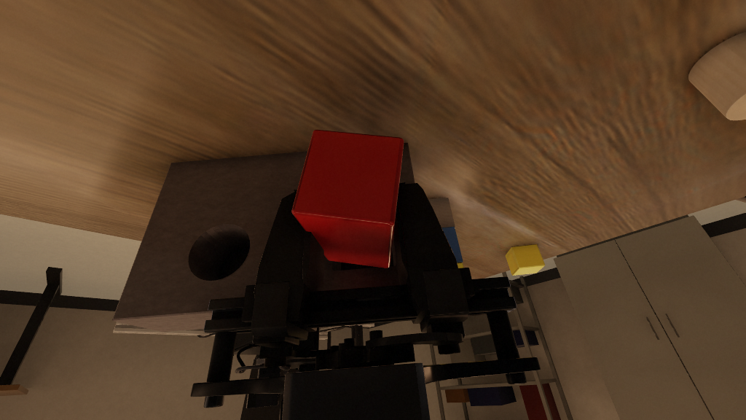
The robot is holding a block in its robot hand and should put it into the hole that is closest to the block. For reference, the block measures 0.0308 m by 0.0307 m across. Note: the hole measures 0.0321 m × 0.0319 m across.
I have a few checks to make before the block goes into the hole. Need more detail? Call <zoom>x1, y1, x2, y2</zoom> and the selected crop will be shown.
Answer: <zoom>230, 80, 480, 330</zoom>
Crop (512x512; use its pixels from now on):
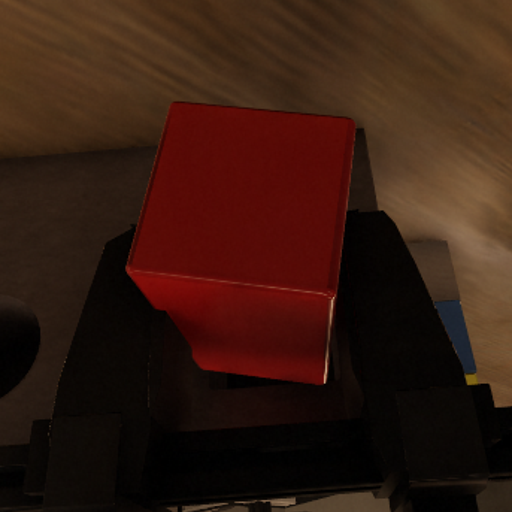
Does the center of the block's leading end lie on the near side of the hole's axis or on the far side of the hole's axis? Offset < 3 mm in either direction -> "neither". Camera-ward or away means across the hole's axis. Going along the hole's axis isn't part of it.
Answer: neither
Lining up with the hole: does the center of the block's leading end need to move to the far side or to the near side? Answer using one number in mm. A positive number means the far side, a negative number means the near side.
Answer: 0.5
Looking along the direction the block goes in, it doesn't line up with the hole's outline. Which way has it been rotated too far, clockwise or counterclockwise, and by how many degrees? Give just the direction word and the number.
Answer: clockwise 12
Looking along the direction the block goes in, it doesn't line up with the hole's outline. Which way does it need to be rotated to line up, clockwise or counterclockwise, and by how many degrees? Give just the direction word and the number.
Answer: counterclockwise 12
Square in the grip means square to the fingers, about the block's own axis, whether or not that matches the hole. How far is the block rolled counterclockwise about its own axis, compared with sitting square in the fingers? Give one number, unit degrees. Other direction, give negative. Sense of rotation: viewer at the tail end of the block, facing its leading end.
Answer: -12
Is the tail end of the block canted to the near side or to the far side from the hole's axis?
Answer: Near side
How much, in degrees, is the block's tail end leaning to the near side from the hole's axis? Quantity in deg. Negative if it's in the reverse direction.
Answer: 8
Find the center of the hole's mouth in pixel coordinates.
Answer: x=272, y=324
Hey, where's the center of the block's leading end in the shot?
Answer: x=271, y=316
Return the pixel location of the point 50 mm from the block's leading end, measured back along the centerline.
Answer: x=252, y=223
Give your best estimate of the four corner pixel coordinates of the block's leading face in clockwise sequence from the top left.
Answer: x=222, y=252, x=340, y=266, x=325, y=386, x=198, y=369
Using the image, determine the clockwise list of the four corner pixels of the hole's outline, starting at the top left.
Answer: x=209, y=275, x=328, y=265, x=341, y=379, x=209, y=390
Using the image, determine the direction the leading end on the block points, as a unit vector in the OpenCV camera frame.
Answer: [0.03, 0.39, 0.92]
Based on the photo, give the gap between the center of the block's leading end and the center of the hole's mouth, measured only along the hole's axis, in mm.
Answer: 6.0 mm
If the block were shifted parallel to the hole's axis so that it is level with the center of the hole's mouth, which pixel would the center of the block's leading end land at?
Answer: x=273, y=326
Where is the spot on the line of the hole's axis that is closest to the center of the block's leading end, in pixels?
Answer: x=270, y=314
